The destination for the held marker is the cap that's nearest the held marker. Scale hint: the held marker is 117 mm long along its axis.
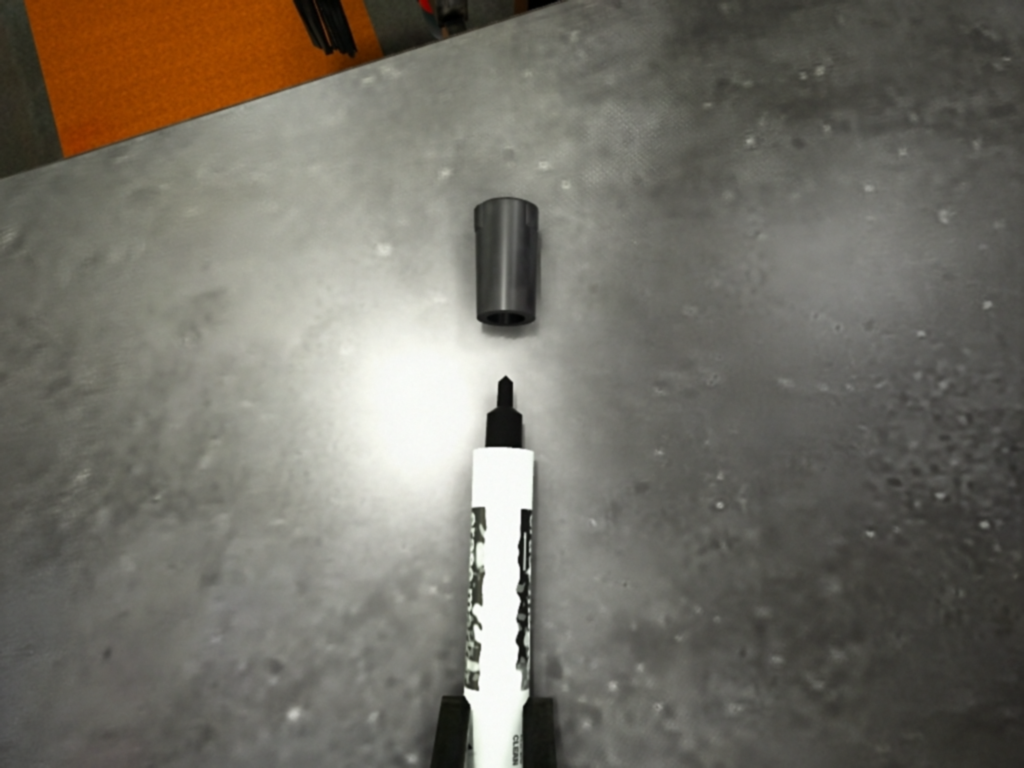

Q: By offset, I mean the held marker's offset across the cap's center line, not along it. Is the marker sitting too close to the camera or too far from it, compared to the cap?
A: Too far
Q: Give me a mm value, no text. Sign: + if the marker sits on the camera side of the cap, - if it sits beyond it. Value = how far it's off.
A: -2
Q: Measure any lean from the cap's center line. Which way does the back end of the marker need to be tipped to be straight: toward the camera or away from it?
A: The back end needs to be tipped away from the camera.
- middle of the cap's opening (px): (506, 318)
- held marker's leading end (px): (505, 375)
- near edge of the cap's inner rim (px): (506, 312)
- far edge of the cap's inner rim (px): (506, 323)
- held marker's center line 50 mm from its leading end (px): (500, 565)
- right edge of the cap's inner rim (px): (525, 318)
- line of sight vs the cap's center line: 74 degrees
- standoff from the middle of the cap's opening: 16 mm
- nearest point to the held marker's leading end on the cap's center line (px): (505, 374)
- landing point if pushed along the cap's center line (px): (506, 320)
